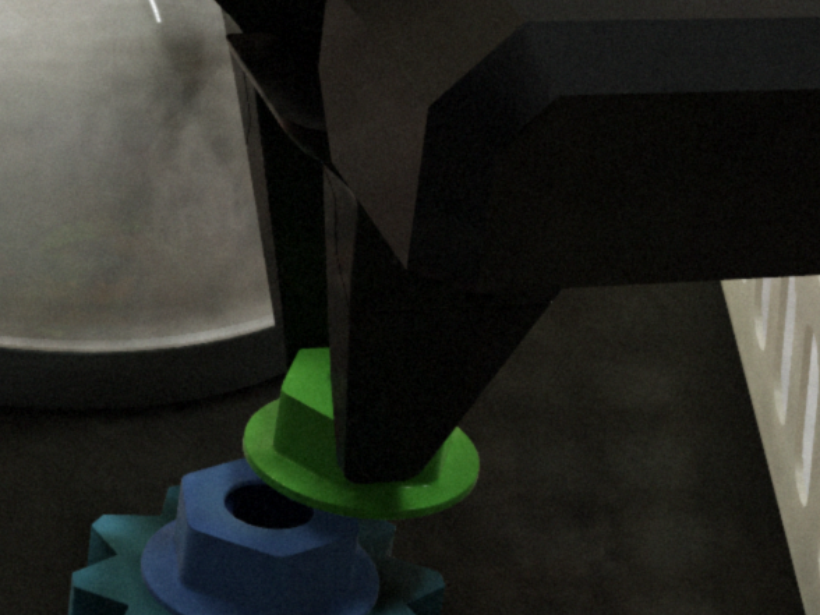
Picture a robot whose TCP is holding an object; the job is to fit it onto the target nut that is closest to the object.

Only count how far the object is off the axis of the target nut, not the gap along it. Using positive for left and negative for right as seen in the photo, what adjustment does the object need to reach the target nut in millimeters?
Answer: +12 mm
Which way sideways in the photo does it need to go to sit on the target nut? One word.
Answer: left
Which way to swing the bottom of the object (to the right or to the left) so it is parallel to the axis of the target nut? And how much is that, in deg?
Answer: 0°
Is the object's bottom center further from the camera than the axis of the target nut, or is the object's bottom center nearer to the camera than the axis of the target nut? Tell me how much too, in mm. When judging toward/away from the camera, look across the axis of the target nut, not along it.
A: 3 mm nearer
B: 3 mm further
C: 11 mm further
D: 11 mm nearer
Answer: C
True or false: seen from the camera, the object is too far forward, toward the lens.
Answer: False
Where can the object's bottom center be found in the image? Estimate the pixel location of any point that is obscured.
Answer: x=360, y=459
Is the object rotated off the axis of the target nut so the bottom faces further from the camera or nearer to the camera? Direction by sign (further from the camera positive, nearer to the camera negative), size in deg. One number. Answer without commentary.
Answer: 0
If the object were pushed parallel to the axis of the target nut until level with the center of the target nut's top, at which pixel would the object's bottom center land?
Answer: x=358, y=475
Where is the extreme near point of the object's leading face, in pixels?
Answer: x=353, y=520
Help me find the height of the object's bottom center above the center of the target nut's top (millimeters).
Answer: 3 mm
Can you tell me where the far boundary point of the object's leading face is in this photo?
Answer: x=367, y=402
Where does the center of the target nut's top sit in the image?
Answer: x=269, y=503
